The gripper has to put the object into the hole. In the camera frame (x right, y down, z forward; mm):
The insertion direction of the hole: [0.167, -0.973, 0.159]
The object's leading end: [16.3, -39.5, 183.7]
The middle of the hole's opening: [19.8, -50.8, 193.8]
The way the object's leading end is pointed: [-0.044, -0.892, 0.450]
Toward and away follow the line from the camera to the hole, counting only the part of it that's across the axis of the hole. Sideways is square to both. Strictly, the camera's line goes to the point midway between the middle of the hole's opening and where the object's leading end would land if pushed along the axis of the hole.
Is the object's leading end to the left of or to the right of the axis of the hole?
left

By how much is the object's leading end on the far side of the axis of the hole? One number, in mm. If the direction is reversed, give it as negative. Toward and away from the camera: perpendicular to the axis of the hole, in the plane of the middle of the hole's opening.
-8.1

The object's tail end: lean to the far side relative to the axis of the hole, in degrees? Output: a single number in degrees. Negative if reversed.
-17

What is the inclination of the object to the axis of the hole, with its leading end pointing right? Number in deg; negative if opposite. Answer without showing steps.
-12
